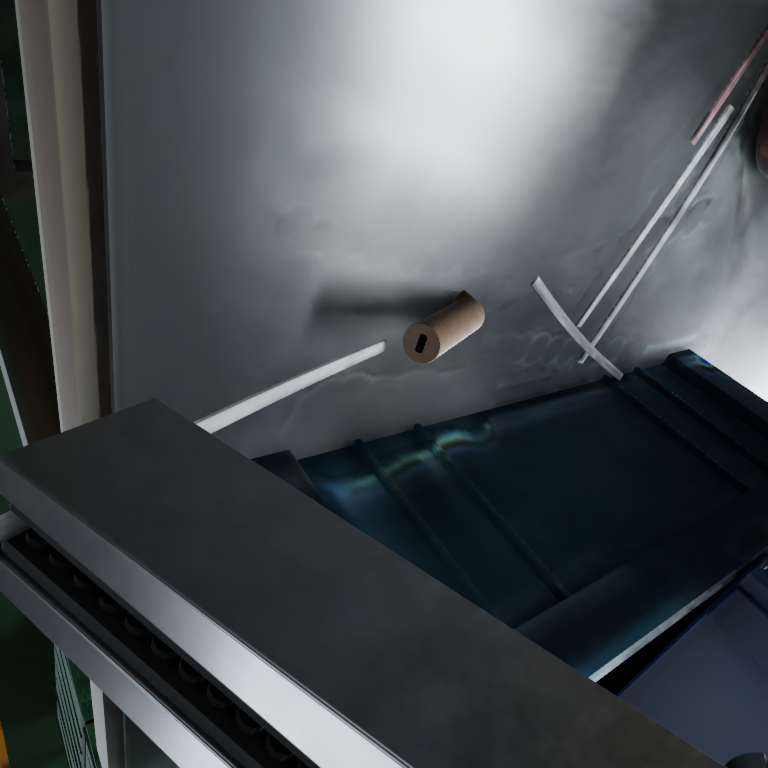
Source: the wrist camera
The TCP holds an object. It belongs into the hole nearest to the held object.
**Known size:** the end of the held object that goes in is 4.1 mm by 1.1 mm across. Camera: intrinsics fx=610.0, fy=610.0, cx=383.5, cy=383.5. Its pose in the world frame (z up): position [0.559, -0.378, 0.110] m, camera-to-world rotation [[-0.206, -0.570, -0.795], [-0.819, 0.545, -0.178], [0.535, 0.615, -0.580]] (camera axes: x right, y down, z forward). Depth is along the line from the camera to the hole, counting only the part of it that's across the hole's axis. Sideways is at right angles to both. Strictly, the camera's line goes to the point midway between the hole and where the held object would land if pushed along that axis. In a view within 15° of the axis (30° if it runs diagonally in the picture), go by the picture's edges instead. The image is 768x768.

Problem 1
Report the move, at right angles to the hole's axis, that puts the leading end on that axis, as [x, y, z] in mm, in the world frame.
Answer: [1.7, -6.3, 7.4]

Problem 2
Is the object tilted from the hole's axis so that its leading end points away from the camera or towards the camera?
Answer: away

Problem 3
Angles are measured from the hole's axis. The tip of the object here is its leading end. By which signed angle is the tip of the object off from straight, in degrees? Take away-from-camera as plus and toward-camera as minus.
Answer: +4°

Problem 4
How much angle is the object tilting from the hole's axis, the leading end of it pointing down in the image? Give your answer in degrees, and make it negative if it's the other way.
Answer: 1

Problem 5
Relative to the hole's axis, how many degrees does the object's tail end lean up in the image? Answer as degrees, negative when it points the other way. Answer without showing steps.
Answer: 1

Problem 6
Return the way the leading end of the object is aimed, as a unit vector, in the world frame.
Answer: [-0.64, -0.63, -0.45]

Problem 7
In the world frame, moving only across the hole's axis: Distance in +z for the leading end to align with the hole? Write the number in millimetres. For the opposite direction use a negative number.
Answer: 7

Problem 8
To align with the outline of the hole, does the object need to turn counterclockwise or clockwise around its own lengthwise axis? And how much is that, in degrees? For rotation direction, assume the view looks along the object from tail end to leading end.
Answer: 2° clockwise

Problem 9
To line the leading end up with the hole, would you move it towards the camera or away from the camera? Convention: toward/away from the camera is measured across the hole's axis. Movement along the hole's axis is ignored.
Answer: towards

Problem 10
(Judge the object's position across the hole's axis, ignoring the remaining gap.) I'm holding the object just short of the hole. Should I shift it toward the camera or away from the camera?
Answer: I should shift it toward the camera.
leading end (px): (383, 345)
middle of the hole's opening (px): (421, 343)
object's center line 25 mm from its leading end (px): (337, 368)
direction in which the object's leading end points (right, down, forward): [0.40, -0.25, 0.88]
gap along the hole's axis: 1 mm
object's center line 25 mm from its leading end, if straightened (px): (332, 373)
